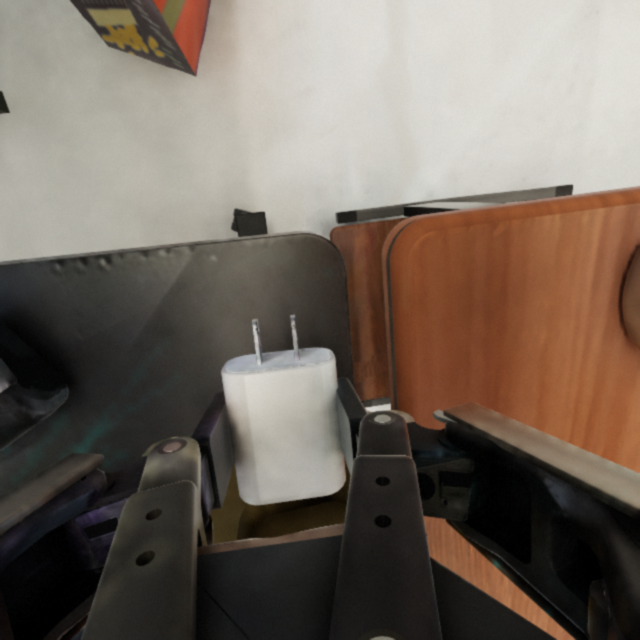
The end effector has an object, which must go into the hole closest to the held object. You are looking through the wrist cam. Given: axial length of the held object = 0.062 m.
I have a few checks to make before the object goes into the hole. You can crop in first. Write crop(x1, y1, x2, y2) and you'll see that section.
crop(100, 270, 470, 640)
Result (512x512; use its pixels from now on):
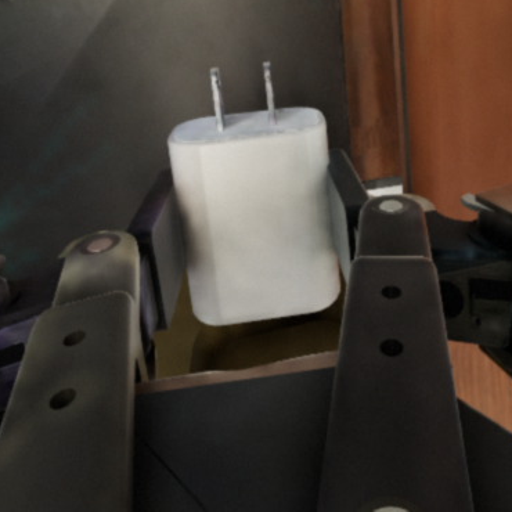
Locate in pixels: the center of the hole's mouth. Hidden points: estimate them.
(270, 341)
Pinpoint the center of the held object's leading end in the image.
(267, 291)
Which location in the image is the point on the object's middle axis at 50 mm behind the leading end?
(246, 111)
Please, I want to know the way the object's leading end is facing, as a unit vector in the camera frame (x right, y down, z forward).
[0.09, 0.98, 0.18]
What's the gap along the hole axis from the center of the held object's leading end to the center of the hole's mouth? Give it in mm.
11.3 mm
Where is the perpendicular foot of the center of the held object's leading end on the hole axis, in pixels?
(260, 309)
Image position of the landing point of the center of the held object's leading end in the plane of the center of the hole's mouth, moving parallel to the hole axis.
(276, 322)
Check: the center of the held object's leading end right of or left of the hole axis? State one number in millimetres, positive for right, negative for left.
+2.9
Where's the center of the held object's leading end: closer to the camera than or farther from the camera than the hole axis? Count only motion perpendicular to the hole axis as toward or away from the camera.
farther
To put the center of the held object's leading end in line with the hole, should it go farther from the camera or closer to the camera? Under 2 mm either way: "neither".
closer
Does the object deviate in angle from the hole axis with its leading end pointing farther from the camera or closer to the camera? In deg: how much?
closer, 8°
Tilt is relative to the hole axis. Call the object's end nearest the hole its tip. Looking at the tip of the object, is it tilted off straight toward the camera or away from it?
Toward
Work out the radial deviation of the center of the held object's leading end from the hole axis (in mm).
6.0 mm
